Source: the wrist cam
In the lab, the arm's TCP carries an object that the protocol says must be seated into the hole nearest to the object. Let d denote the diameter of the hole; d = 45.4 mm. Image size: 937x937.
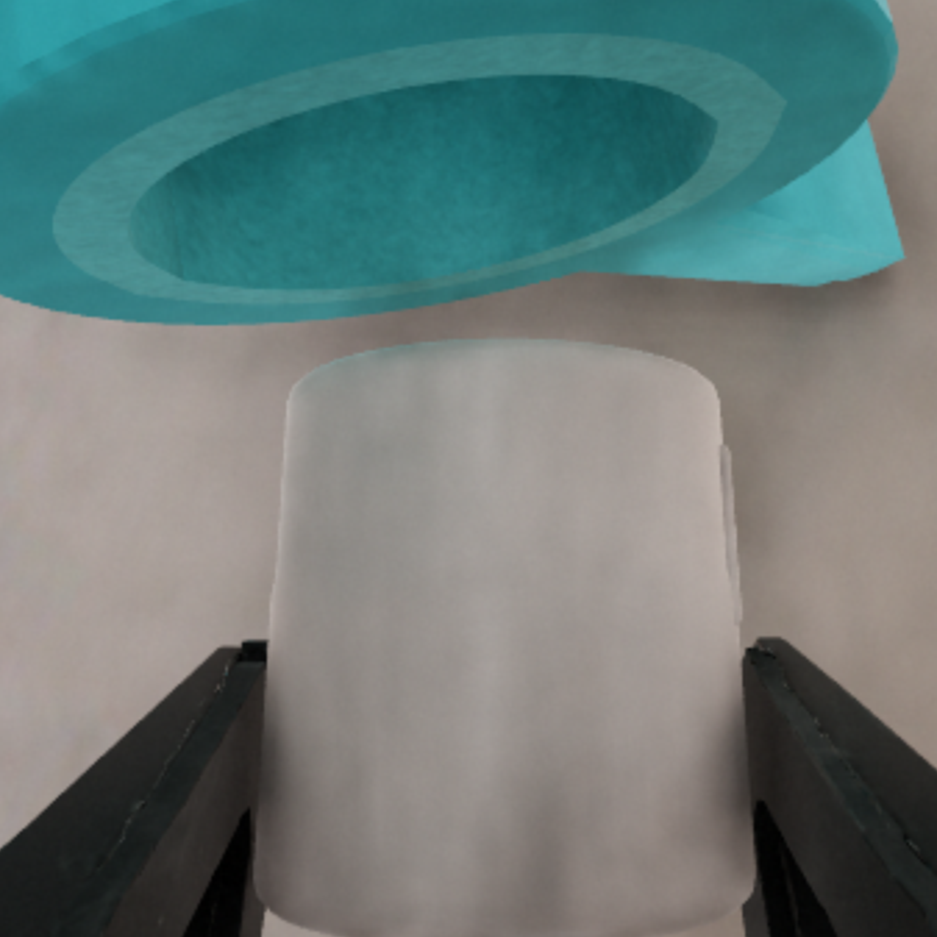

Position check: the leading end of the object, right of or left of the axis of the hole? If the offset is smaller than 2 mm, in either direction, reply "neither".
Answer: Right
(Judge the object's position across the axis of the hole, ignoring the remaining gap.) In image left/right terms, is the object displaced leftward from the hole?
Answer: No
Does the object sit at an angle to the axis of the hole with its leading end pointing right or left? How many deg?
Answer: Right, 11 degrees
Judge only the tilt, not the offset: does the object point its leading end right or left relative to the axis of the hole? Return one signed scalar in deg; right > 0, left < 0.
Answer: 11
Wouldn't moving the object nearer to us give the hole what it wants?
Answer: Yes
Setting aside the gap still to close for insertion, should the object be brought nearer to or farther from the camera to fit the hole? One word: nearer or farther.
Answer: nearer
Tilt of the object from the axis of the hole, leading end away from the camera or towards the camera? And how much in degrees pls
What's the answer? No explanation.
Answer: Away, 8 degrees
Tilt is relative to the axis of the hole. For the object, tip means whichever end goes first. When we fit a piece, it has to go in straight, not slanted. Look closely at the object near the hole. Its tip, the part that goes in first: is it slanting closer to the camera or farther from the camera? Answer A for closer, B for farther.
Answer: B
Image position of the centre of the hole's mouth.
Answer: (429, 207)
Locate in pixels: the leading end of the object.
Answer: (503, 398)
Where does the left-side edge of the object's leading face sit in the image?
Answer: (293, 401)
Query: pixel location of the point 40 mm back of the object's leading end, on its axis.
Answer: (504, 847)
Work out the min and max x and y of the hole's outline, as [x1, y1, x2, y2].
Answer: [128, 75, 716, 289]
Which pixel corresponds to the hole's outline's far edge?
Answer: (447, 275)
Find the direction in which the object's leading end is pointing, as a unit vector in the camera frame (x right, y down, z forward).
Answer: [0.00, -0.95, 0.30]
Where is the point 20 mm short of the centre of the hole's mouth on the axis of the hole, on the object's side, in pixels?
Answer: (476, 455)
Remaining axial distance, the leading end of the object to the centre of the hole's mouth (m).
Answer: 0.0136 m
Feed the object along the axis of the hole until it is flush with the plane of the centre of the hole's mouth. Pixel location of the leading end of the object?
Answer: (477, 266)
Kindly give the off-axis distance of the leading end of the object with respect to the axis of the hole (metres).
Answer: 0.0217 m
